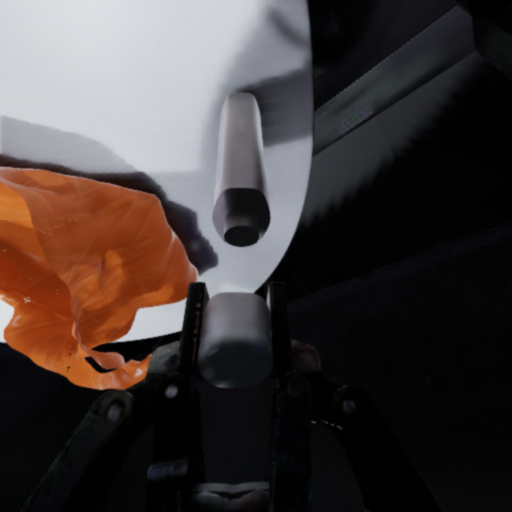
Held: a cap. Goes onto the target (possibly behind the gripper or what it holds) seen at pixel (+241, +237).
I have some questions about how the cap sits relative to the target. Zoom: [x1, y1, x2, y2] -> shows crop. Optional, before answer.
[140, 180, 380, 420]
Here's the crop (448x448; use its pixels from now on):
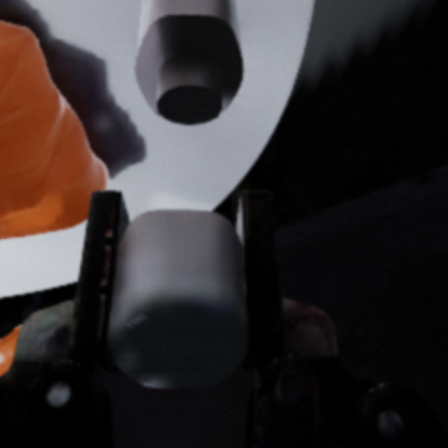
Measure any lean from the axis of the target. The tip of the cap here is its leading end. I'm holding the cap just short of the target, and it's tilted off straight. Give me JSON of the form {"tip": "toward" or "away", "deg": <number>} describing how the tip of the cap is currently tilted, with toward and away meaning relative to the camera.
{"tip": "away", "deg": 10.0}
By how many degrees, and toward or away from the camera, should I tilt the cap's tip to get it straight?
10.0 degrees, toward the camera.
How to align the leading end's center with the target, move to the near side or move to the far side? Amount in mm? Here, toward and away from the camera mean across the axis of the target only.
9 mm to the near side
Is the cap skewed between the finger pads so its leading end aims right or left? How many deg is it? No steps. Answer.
0.1° right
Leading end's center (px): (180, 265)
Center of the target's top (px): (189, 106)
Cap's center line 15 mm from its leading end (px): (179, 325)
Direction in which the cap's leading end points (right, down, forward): [-0.02, -0.71, 0.70]
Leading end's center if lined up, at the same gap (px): (189, 251)
